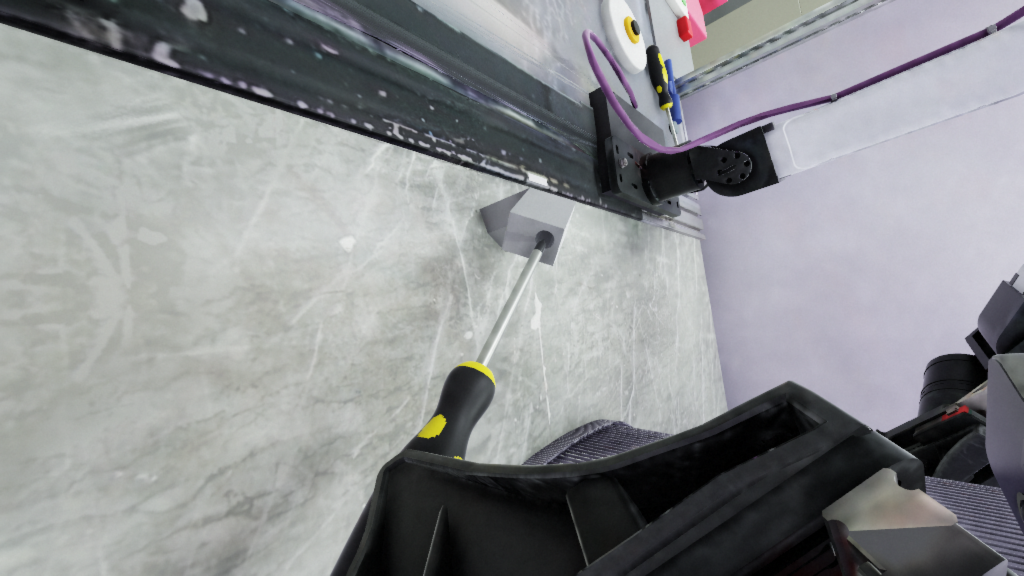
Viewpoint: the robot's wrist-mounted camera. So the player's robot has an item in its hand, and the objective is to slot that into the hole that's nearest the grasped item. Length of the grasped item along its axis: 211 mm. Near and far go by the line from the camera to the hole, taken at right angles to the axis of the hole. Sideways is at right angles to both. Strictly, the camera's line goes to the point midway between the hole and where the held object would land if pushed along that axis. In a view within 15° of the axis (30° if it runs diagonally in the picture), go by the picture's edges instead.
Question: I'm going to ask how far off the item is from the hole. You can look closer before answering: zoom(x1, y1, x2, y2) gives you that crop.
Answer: zoom(490, 180, 590, 280)
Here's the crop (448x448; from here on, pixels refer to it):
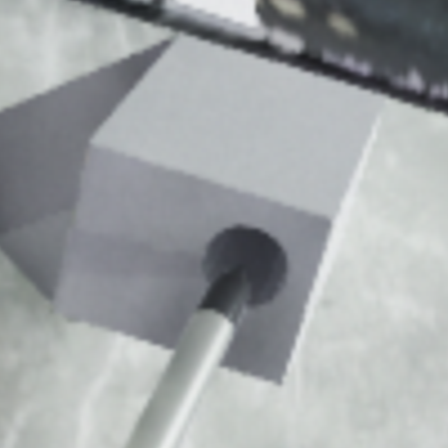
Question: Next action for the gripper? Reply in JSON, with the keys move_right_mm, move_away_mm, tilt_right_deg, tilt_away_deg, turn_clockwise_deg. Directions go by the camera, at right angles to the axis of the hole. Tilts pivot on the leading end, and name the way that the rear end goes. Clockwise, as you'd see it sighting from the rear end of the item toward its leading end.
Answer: {"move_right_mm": 0.5, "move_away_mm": 0.0, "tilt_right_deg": -1, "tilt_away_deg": -15, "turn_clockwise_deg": 0}
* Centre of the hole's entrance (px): (245, 266)
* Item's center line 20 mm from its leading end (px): (197, 356)
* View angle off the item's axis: 39°
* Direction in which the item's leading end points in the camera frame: [0.33, -0.65, 0.68]
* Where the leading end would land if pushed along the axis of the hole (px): (242, 265)
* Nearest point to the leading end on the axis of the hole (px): (244, 269)
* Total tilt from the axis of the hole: 15°
